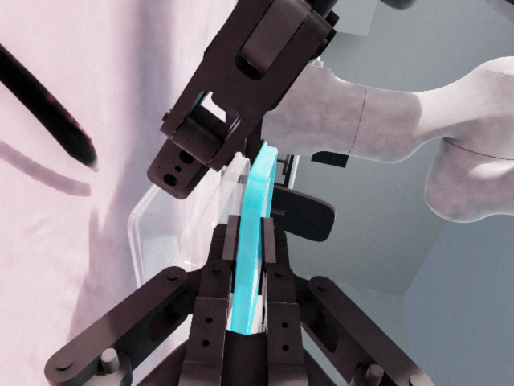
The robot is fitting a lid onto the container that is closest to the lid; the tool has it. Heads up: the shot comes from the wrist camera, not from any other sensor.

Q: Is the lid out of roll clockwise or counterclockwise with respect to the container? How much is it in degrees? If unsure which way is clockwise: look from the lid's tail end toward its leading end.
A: 16 degrees clockwise
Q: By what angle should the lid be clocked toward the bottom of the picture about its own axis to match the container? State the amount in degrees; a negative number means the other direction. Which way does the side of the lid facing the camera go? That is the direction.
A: 16
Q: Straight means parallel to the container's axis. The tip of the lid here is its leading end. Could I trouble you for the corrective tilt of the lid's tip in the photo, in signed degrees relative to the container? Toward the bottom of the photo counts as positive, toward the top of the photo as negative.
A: -5°
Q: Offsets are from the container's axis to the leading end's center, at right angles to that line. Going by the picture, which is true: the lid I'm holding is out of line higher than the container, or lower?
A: higher
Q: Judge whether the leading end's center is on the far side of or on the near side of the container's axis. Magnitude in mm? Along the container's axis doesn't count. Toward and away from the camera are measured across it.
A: Can't tell exactly from this view: somewhere between 13.0 mm to the near side and 8.0 mm to the far side. A closer look or another angle would help.
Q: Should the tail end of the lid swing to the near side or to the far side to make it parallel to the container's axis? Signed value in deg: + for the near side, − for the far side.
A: 1
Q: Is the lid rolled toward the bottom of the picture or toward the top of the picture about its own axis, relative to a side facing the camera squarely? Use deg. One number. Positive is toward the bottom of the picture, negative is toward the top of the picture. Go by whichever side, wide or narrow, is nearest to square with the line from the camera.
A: 31
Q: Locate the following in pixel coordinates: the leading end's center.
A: (247, 249)
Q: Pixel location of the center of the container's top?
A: (228, 256)
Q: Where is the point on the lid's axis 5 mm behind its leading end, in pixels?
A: (254, 250)
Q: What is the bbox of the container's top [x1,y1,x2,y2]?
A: [204, 148, 251, 363]
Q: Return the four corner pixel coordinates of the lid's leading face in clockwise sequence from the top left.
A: (266, 137), (249, 285), (225, 383), (244, 181)
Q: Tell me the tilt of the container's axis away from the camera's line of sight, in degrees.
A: 81
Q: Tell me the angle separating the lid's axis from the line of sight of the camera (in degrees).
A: 85
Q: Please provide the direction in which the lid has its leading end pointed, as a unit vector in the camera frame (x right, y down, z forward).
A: [-0.99, -0.14, 0.09]
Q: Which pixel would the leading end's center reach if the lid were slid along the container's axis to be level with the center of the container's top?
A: (230, 244)
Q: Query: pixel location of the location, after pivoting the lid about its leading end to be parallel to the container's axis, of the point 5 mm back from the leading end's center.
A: (254, 250)
